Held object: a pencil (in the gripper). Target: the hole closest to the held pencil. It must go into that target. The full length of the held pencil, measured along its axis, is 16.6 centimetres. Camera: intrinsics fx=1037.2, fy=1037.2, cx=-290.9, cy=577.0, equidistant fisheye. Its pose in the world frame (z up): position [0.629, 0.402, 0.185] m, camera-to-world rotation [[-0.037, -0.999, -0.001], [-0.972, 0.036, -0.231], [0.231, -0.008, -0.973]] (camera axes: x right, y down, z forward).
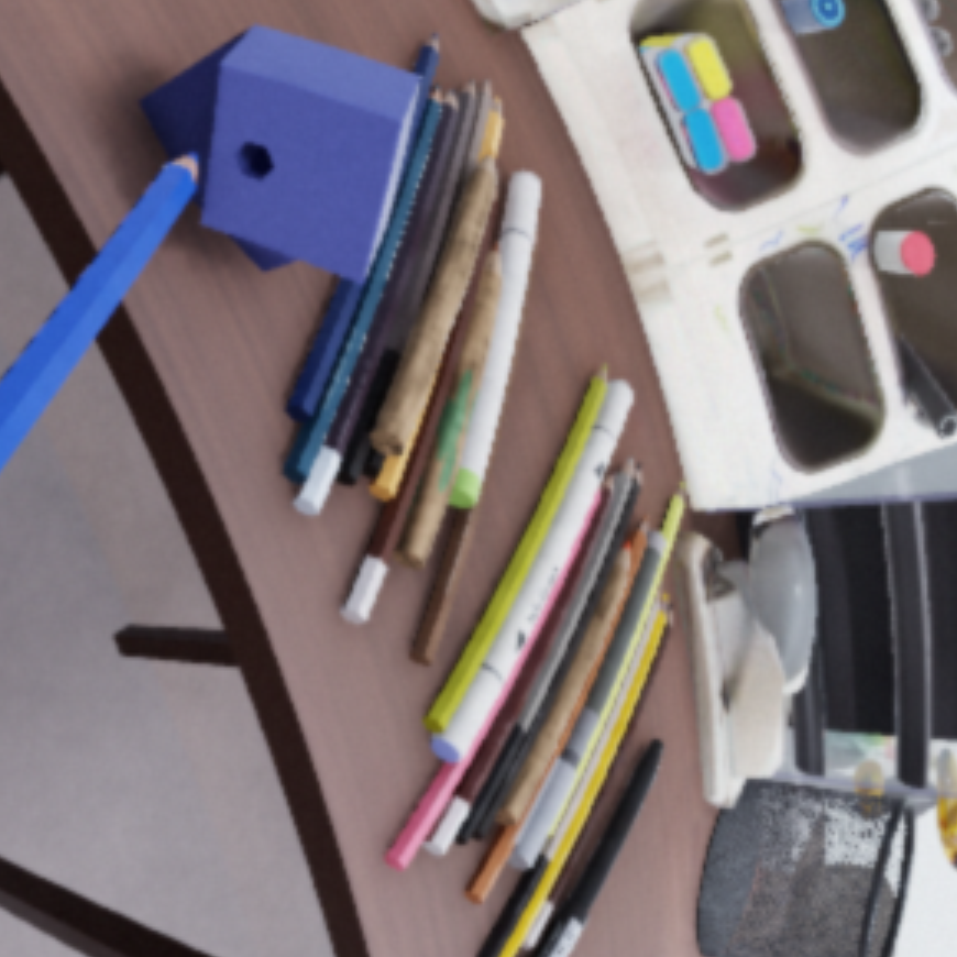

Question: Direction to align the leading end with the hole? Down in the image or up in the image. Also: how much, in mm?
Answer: down, 5.0 mm
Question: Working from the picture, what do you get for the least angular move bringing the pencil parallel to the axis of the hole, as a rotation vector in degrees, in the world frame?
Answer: [-2, -2, -1]
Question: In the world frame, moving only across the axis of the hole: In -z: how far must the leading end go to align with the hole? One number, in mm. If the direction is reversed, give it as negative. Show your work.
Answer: Move right ≈ 8.6 mm, along [-0.57, -0.66, 0.50]
Move down in the image ≈ 5.0 mm, along [-0.52, -0.18, -0.83]
z: 8.6 × 0.5 + 5.0 × -0.83 = 0.2 mm
Final answer: -0.2
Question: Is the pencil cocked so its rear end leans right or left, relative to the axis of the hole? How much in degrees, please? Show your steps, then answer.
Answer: Leading end at (194,156)
50 mm back along its center line: (102,285)
If it were straight, that would be at (87,287)
The difference has a component of 13.2 px right
At about 6.69 px/mm, that's 13.2 / 6.69 = 2.0 mm
Its rear end leans asin(2.0 / 50) = 2° that way, so its leading end points left
Final answer: right, 2 deg
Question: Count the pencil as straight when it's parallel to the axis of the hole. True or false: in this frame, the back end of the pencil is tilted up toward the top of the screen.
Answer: True
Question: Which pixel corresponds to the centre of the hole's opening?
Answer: (254,161)
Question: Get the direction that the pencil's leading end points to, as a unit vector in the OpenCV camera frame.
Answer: [0.60, -0.66, 0.45]
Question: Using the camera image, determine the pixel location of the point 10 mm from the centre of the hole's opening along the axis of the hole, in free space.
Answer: (240,181)
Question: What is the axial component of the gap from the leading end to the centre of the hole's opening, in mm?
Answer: 18.3 mm
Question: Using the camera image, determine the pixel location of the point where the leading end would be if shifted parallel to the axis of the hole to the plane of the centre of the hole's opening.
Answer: (223,120)
